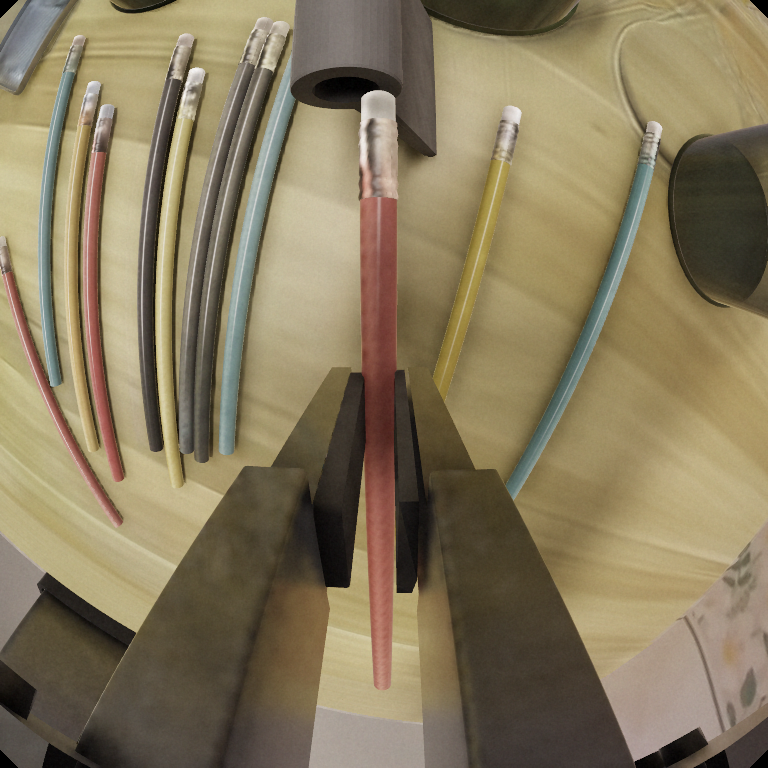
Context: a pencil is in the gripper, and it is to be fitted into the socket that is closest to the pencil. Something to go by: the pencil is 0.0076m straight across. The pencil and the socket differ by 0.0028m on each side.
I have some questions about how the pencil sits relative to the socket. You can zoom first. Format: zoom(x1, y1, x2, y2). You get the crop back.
zoom(290, 10, 530, 250)
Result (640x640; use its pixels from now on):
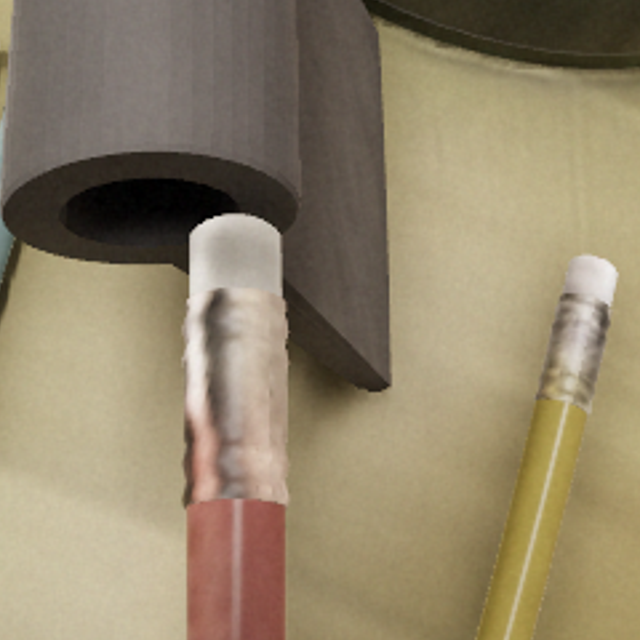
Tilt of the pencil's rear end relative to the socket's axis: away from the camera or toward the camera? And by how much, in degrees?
toward, 3°
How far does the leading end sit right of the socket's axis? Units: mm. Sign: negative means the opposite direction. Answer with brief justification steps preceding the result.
Leading end at (235, 228), socket at (149, 215)
Gap along the axis ≈ 1.2 mm
Pushed straight in, it lands at (235, 215)
Its miss has a component of 85.5 px right
Scale that way ≈ 13.62 px/mm
Offset = 85.5 / 13.62 = 6.3 mm
So: 6.3
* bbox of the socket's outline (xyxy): [59, 178, 240, 246]
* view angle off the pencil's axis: 63°
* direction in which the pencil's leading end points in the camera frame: [0.00, -0.95, -0.30]
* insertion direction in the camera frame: [-0.01, -0.93, -0.36]
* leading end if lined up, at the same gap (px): (149, 228)
